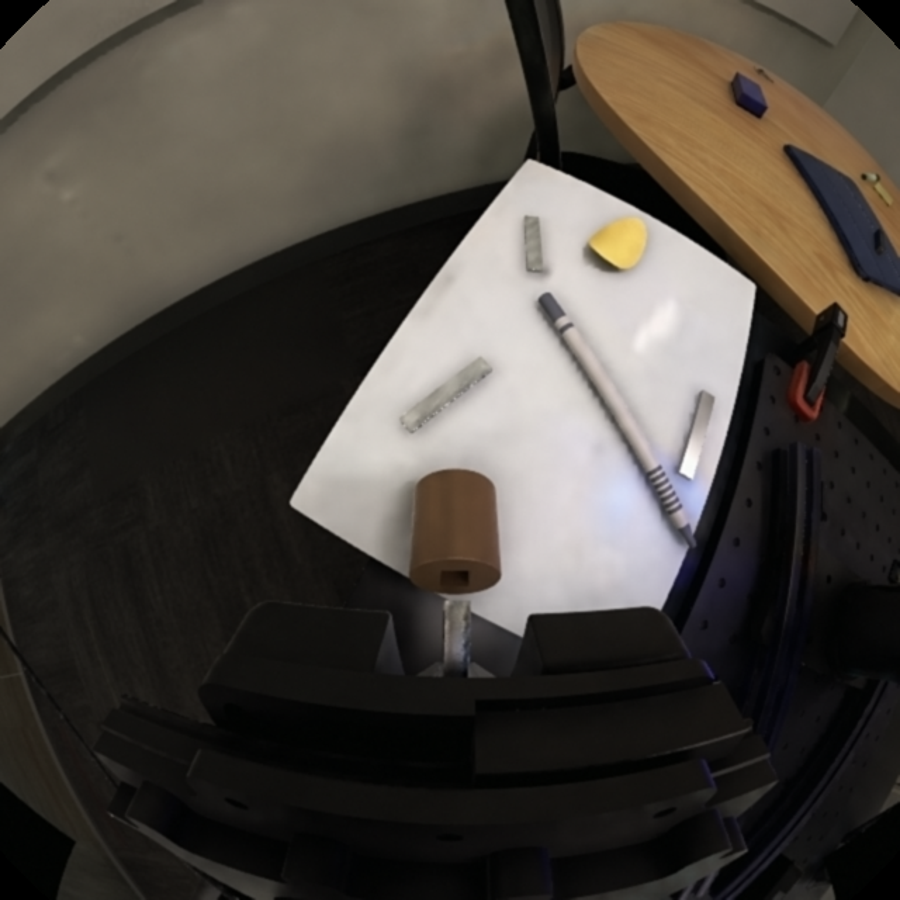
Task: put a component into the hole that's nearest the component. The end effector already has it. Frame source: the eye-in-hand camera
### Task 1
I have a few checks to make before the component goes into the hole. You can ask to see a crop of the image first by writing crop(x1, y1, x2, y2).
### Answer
crop(370, 520, 550, 700)
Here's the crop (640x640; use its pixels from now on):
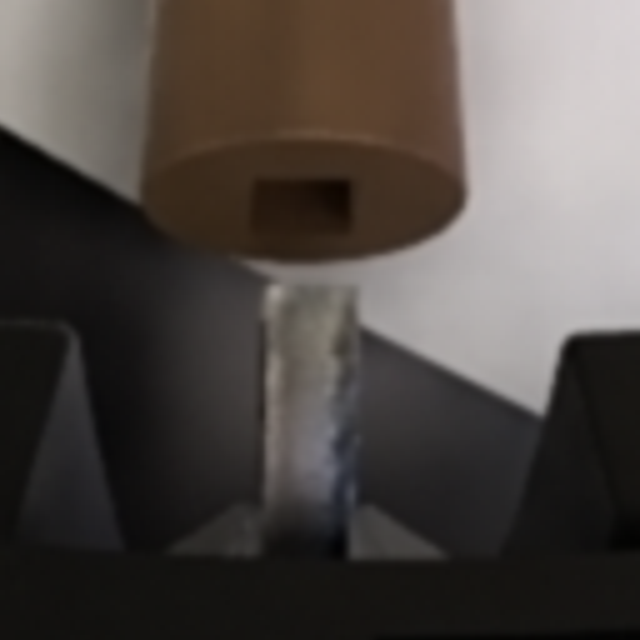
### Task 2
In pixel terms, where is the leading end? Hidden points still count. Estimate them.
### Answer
[309, 286]
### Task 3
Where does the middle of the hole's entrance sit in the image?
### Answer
[303, 207]
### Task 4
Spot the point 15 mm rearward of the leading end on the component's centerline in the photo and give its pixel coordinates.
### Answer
[306, 418]
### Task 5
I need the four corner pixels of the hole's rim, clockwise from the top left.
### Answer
[252, 176], [363, 179], [350, 234], [248, 232]
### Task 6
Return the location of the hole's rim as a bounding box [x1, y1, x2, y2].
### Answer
[248, 176, 363, 234]
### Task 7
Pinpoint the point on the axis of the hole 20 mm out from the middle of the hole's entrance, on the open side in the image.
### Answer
[303, 374]
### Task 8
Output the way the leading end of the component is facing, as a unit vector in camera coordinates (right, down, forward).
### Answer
[0.02, -0.91, 0.41]
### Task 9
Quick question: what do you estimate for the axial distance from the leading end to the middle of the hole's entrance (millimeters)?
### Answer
9.1 mm
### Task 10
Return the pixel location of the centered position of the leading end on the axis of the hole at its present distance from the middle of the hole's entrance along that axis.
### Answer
[303, 281]
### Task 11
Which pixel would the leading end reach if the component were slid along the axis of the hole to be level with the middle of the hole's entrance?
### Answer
[309, 212]
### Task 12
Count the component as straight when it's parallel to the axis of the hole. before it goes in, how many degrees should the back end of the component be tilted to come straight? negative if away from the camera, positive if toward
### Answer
+16°
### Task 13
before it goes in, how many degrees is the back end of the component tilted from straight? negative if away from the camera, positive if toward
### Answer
-16°
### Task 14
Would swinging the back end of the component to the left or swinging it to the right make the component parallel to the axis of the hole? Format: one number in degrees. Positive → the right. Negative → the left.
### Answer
1
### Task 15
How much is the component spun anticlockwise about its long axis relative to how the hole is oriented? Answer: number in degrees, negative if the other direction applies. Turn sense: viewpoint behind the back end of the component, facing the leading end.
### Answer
0
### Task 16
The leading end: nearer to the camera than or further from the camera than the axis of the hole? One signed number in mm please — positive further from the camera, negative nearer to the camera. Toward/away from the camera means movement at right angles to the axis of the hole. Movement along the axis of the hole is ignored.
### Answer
1.7
